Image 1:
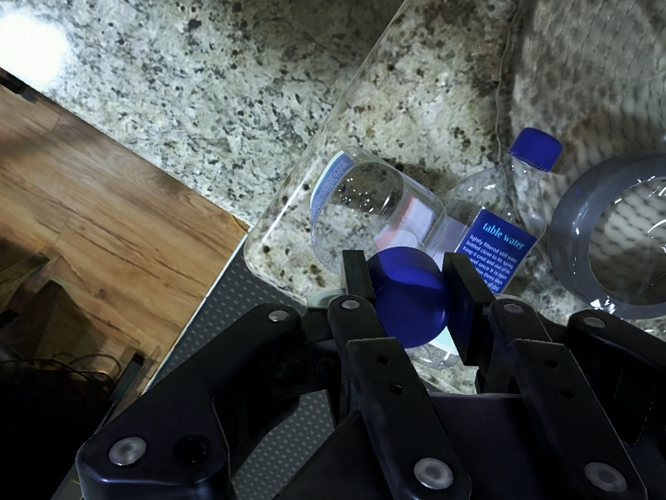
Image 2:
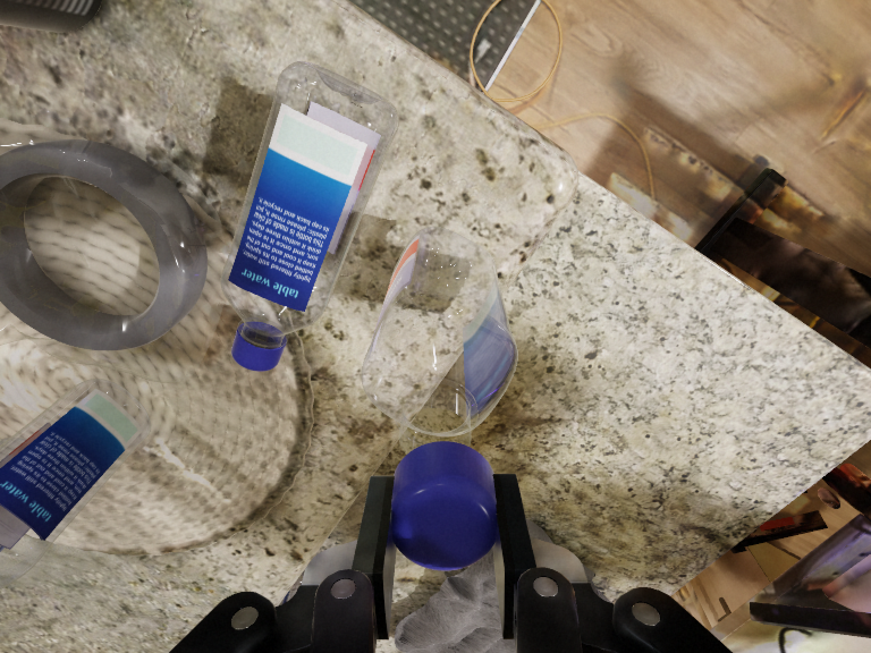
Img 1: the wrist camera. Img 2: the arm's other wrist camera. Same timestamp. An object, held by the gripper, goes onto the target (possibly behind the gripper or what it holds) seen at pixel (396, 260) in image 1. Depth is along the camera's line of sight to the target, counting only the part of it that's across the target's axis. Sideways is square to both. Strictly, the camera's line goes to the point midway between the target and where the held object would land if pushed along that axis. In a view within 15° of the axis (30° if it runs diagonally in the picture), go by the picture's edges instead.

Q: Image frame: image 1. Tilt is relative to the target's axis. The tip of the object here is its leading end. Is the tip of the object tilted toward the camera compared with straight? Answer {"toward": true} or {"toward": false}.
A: {"toward": true}
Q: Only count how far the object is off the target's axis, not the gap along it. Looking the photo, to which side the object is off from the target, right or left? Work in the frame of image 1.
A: Left
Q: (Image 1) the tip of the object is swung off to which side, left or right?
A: right
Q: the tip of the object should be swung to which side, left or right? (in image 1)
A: left
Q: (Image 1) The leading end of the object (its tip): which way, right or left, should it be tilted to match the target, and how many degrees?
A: Left, 5°
